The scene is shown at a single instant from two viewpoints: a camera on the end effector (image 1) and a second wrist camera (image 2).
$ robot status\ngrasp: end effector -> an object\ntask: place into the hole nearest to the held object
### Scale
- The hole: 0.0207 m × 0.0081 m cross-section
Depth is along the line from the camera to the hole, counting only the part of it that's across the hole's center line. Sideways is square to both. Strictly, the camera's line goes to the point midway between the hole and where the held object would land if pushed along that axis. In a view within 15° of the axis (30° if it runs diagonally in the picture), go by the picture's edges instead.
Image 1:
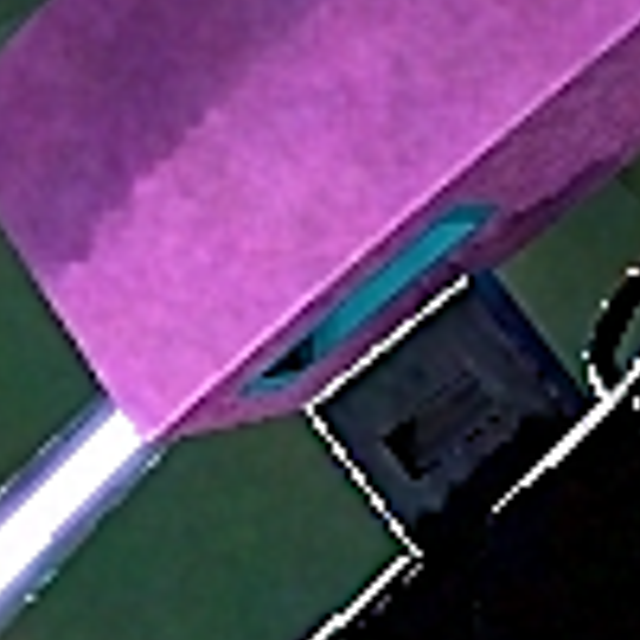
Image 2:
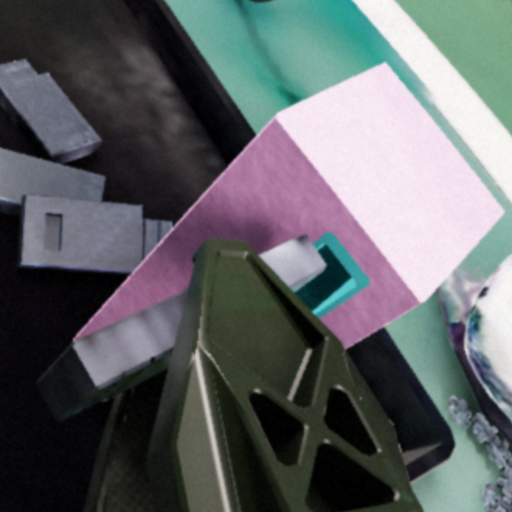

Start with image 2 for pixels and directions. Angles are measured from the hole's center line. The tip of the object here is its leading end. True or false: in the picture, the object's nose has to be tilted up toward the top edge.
True
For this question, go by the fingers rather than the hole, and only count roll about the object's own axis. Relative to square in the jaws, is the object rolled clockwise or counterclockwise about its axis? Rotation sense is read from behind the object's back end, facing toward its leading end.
clockwise
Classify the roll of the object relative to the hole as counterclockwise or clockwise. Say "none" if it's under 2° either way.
none
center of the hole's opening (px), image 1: (367, 301)
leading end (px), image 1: (395, 336)
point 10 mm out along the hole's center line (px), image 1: (436, 400)
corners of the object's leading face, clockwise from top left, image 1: (302, 408), (466, 274), (490, 265), (330, 394)
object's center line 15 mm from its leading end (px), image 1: (503, 480)
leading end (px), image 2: (281, 277)
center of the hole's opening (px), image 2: (302, 292)
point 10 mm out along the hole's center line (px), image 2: (265, 322)
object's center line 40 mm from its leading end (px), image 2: (69, 385)
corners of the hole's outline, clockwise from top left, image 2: (254, 298), (324, 242), (357, 284), (283, 335)
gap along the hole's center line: 3 mm
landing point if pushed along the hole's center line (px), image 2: (292, 269)
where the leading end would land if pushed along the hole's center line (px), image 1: (375, 308)
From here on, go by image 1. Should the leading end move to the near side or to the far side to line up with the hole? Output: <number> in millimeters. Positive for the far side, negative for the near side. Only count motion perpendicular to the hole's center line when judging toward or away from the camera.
-4
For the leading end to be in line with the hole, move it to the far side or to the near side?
near side
